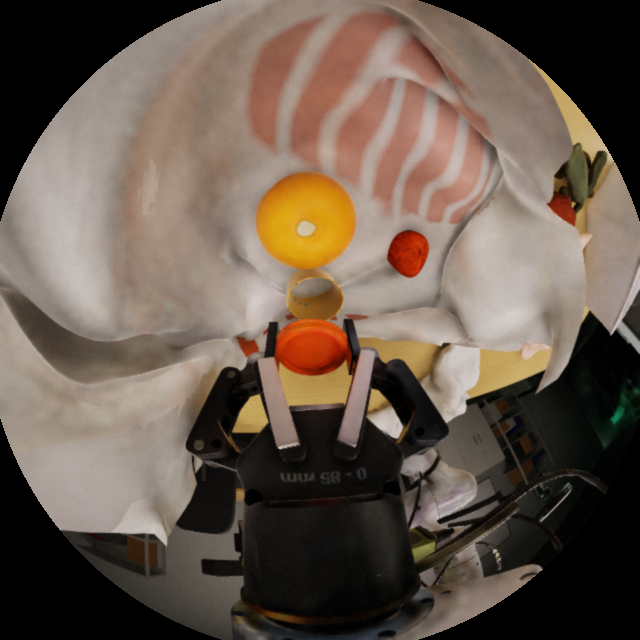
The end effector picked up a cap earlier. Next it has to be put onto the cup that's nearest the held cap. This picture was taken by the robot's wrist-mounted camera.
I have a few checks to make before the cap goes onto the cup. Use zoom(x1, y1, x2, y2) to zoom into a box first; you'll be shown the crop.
zoom(230, 250, 380, 400)
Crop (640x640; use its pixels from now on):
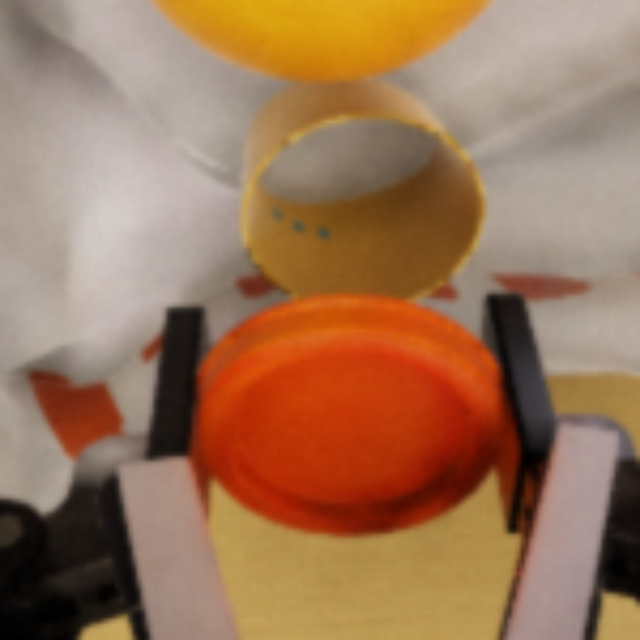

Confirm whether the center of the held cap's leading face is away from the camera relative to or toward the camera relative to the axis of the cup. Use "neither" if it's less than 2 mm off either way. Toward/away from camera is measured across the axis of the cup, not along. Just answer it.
away

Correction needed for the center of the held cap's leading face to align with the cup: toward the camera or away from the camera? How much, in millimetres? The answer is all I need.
toward, 13.6 mm

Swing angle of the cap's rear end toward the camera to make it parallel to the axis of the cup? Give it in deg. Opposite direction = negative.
-2

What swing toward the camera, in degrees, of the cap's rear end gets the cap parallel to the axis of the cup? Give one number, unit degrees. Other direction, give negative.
-2

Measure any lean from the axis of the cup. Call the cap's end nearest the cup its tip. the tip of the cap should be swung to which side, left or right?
left

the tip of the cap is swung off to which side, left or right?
right

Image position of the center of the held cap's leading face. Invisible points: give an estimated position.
[350, 411]

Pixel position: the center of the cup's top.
[365, 219]

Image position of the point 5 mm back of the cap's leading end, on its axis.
[350, 432]

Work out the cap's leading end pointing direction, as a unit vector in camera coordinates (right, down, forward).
[-0.04, -0.62, 0.79]

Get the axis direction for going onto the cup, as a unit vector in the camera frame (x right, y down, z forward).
[-0.16, -0.62, 0.77]

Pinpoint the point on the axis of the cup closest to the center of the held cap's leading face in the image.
[396, 339]

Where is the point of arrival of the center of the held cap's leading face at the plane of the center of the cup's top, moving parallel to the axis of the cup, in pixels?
[327, 287]

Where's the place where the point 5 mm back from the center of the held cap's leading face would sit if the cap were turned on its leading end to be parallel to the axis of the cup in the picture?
[354, 432]
